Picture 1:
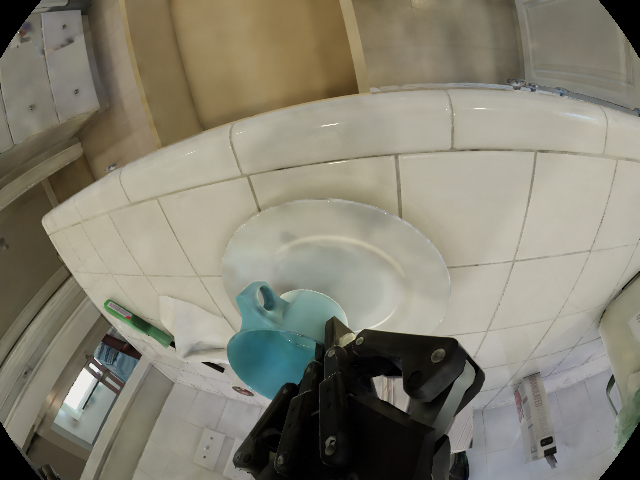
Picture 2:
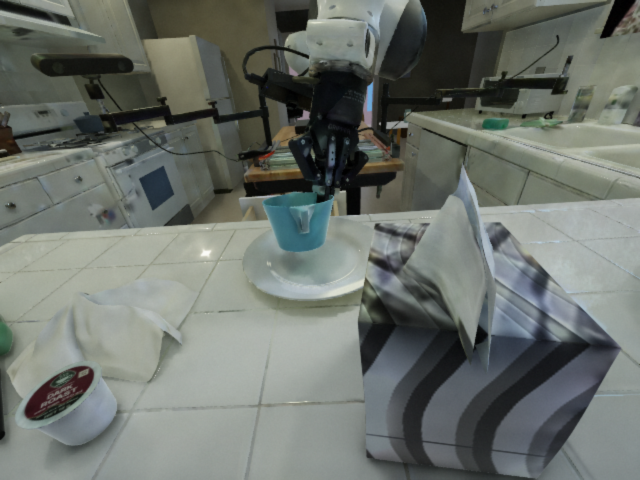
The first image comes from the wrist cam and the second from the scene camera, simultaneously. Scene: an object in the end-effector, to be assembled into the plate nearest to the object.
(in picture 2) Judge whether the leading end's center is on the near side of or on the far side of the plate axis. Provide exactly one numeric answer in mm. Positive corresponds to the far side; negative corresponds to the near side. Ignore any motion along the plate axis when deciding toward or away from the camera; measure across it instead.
-1.9
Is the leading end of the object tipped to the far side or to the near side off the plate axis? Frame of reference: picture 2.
near side
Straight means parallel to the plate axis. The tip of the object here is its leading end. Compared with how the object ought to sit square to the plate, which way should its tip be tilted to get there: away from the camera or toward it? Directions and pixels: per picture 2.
Away from the camera
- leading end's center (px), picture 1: x=310, y=318
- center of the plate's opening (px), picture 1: x=330, y=306
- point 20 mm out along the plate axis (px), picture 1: x=326, y=324
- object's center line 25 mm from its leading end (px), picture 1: x=302, y=338
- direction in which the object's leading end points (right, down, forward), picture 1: [0.21, -0.40, 0.89]
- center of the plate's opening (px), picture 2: x=314, y=248
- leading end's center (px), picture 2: x=302, y=243
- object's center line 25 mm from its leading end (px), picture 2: x=300, y=227
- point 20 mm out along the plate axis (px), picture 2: x=313, y=236
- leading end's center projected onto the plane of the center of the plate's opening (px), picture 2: x=302, y=250
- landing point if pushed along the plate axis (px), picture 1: x=312, y=309
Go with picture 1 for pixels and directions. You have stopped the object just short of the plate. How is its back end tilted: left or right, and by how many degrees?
Left, 4°
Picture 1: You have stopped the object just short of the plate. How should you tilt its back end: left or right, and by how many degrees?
Right, 4°
